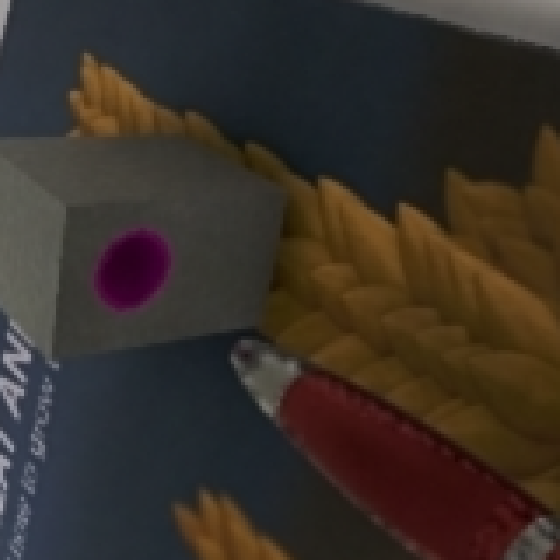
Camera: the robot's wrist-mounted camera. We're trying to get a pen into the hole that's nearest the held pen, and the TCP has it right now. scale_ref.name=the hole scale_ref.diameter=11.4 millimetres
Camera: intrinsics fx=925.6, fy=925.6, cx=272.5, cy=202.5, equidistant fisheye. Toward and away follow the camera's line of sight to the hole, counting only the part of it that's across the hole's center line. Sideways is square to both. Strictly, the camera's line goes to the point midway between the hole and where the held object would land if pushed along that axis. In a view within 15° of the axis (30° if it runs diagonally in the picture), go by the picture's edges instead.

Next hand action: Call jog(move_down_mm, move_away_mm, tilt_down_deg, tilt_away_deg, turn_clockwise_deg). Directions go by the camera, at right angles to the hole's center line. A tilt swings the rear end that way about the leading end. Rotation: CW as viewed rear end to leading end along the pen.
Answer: jog(0.2, -3.7, 0, 4, 0)
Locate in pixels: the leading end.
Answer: (241, 351)
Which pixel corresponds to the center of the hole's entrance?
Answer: (133, 270)
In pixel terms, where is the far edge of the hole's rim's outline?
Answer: (155, 287)
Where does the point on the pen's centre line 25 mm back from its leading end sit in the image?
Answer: (356, 437)
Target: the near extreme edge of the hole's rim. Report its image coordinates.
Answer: (111, 252)
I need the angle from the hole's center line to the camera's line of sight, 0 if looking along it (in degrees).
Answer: 40
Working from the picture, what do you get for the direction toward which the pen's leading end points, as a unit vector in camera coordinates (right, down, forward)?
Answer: [-0.58, -0.31, 0.75]
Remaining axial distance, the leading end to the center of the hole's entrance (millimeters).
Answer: 25 mm
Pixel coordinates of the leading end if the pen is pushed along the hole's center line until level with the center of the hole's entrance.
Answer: (148, 280)
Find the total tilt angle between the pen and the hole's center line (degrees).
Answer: 4
